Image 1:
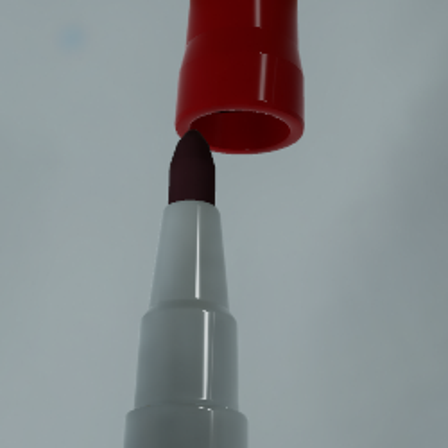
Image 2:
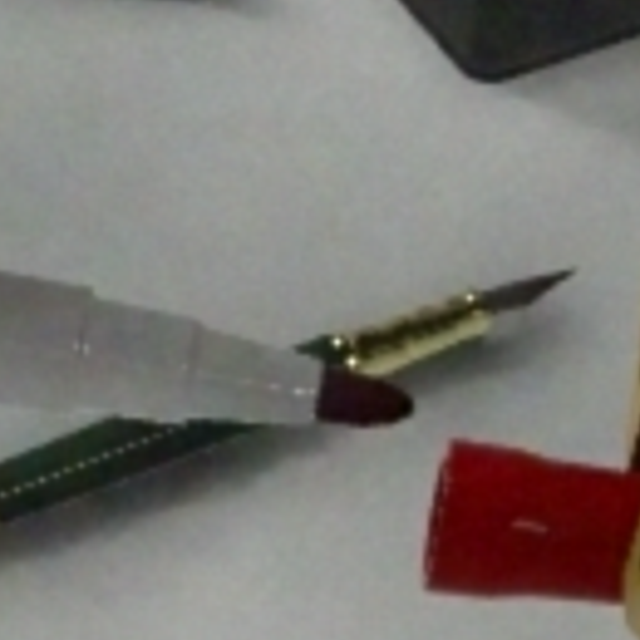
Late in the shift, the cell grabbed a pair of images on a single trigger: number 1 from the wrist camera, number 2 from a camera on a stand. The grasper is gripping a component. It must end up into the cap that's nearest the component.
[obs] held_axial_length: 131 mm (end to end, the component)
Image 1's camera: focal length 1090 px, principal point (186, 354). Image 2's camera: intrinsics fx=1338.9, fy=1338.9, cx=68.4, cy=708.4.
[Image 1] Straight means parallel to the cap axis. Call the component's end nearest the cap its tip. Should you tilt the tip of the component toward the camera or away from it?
toward
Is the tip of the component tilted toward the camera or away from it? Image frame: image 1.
away
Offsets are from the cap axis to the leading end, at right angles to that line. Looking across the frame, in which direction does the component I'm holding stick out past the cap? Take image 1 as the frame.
To the left.
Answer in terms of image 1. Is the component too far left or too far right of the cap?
left
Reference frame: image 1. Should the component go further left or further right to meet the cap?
right
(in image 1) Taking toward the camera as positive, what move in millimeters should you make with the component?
-8.1 mm
